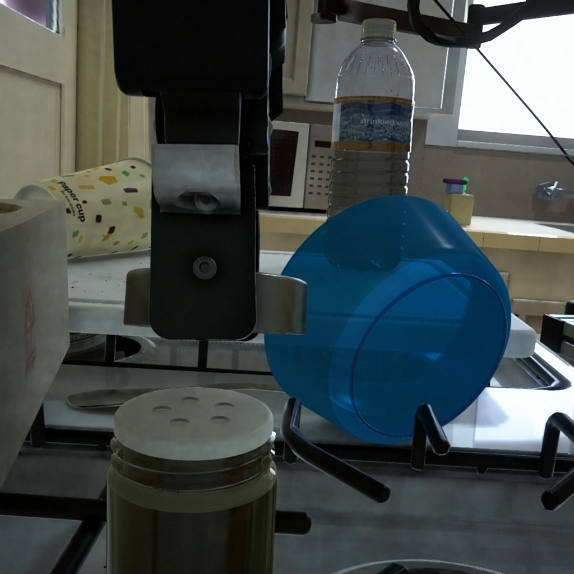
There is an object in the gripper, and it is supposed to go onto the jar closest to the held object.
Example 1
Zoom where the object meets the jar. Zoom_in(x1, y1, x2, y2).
zoom_in(50, 170, 400, 520)
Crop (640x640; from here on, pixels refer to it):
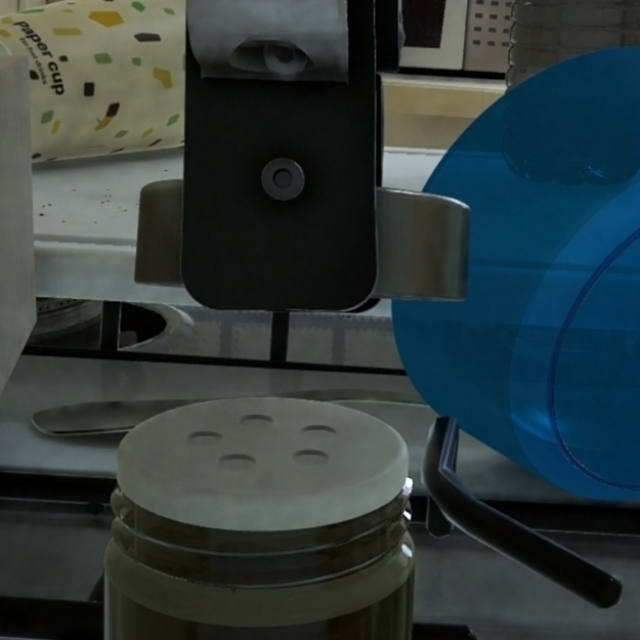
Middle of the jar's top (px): (265, 440)
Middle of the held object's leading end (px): (302, 293)
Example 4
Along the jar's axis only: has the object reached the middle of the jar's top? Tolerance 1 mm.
No
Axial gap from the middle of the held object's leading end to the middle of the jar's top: 20.5 mm
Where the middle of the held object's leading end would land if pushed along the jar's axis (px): (297, 437)
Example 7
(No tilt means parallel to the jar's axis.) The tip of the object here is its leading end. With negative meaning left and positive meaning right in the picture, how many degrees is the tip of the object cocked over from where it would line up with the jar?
-2°
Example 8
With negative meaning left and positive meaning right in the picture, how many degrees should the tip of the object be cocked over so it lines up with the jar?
2°
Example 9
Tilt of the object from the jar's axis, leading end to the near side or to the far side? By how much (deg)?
Near side, 15°
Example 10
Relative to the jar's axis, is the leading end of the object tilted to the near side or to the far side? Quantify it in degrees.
Near side, 15°
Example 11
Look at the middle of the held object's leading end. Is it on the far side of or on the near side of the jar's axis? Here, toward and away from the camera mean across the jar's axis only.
Far side
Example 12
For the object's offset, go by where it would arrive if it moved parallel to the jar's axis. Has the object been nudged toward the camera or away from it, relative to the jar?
Away from it
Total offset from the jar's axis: 4.7 mm
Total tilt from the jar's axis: 15°
